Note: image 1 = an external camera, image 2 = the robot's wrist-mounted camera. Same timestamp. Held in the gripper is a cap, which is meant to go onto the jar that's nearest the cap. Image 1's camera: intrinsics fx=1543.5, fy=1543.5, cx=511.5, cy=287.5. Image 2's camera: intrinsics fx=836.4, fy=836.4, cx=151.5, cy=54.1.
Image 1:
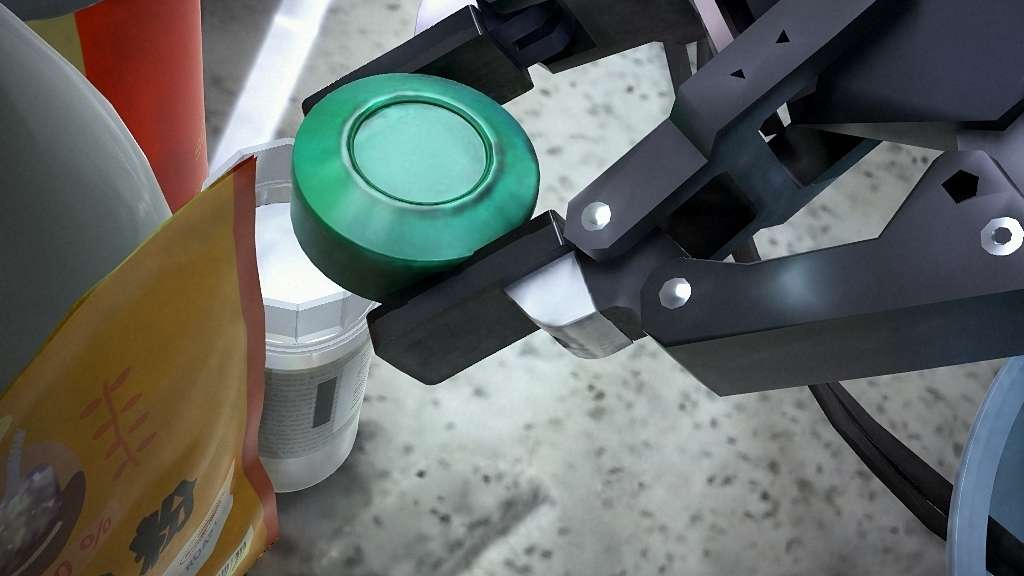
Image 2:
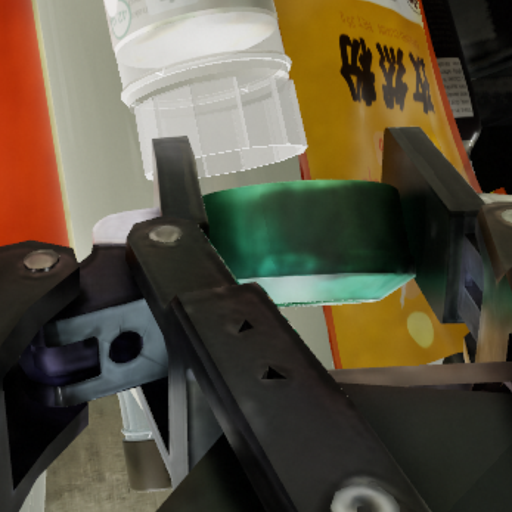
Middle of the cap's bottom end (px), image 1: x=406, y=216
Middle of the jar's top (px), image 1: x=292, y=220
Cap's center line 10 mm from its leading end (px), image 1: x=412, y=181
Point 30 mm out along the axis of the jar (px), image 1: x=297, y=134
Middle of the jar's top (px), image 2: x=225, y=164
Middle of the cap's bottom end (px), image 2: x=290, y=198
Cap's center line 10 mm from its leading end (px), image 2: x=295, y=250
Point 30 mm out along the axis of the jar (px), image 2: x=253, y=306
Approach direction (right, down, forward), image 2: [-0.17, -0.95, 0.28]
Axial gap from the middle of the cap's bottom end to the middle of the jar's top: 11.1 mm
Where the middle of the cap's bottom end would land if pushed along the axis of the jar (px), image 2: x=278, y=142
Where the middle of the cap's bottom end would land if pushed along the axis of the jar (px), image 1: x=401, y=245
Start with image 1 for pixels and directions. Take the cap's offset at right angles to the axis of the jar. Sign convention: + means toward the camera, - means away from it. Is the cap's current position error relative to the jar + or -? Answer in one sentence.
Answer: The error is +.
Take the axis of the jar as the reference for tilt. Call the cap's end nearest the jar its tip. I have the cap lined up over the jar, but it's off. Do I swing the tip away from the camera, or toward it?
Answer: Away from the camera.
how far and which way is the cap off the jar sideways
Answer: 20.1 mm right
